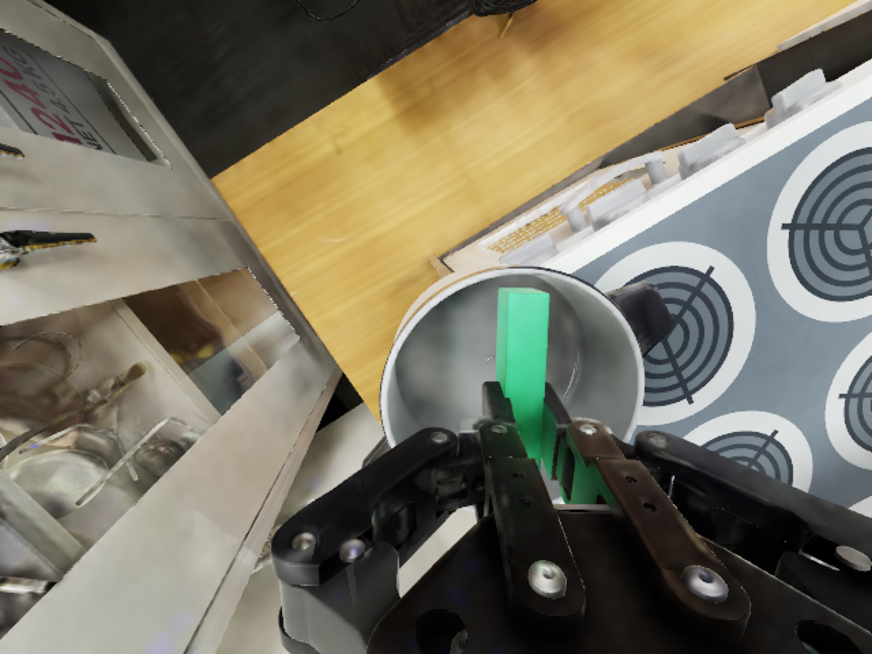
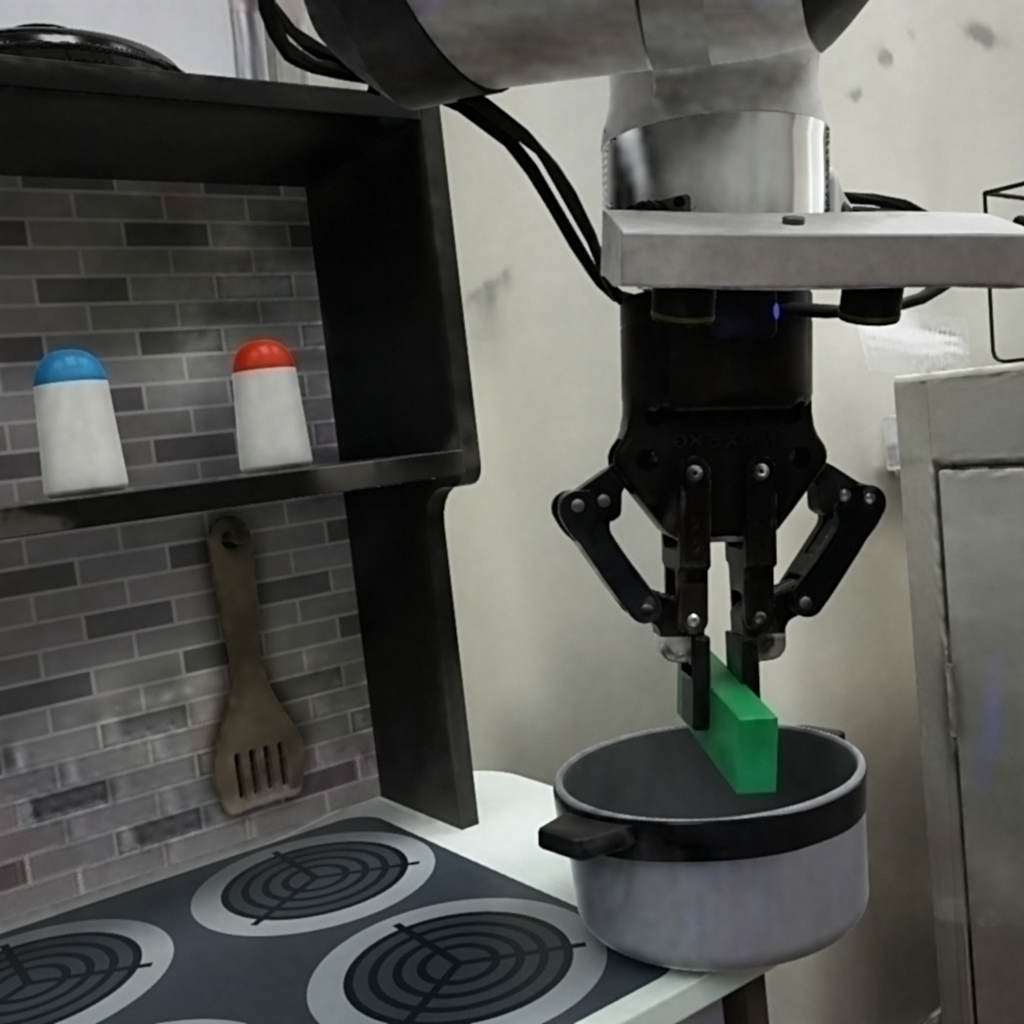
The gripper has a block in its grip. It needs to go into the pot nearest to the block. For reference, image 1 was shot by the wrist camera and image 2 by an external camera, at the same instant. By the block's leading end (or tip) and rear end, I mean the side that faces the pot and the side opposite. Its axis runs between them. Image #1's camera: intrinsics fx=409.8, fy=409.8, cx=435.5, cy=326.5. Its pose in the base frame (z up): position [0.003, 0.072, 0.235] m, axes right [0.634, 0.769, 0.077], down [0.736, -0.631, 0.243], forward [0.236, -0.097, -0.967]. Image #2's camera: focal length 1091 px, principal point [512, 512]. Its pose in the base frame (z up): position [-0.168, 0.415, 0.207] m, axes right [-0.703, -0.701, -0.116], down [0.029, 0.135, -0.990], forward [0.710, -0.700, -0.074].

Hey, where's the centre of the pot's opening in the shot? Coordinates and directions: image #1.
[516, 401]
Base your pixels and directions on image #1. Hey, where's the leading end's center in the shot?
[511, 391]
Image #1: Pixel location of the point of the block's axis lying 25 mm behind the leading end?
[523, 411]
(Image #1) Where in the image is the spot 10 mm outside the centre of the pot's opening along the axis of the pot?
[522, 411]
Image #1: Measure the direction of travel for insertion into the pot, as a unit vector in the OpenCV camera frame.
[-0.08, -0.24, 0.97]
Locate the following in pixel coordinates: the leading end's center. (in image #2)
[721, 748]
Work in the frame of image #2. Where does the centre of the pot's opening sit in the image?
[706, 764]
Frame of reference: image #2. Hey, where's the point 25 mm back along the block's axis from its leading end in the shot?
[722, 688]
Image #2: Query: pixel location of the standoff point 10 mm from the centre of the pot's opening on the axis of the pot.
[703, 741]
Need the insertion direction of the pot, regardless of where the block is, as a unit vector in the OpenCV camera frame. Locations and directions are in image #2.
[0.12, 0.99, 0.07]
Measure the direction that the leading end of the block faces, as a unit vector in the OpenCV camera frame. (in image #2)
[0.02, 0.99, 0.15]
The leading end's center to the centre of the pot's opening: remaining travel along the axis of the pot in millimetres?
9 mm
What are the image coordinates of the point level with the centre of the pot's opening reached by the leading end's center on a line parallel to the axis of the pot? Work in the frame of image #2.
[723, 769]
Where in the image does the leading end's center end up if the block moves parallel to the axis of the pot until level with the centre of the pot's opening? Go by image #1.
[506, 383]
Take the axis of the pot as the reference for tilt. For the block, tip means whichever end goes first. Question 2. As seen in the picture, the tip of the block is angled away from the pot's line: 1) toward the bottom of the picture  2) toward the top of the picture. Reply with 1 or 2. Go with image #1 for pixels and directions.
1
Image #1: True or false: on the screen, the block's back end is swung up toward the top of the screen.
True
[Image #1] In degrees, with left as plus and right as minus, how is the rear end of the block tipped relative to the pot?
+5°
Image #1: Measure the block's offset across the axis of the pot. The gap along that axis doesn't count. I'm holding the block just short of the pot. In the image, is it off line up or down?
up
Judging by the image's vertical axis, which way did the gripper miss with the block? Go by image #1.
Up
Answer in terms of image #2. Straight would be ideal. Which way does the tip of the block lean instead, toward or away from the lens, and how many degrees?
Away from the lens, 4°
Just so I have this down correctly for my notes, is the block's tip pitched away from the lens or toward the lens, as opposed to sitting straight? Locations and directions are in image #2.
Away
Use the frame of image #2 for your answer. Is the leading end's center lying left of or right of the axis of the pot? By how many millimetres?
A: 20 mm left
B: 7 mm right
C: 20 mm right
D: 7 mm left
B
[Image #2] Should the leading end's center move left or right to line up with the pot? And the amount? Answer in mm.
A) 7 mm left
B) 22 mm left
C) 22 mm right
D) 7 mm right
A
